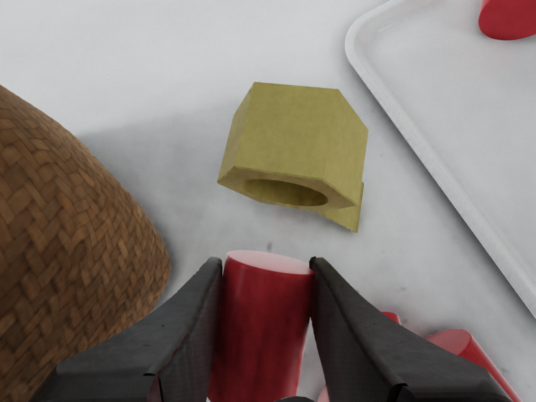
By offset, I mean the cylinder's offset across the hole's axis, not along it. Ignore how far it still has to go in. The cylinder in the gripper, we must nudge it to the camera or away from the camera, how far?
Away from the camera, 7 mm.
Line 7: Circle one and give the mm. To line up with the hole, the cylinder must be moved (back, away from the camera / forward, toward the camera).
Back, away from the camera, 7 mm
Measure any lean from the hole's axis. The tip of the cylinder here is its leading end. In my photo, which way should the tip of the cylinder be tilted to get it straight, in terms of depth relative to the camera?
Away from the camera
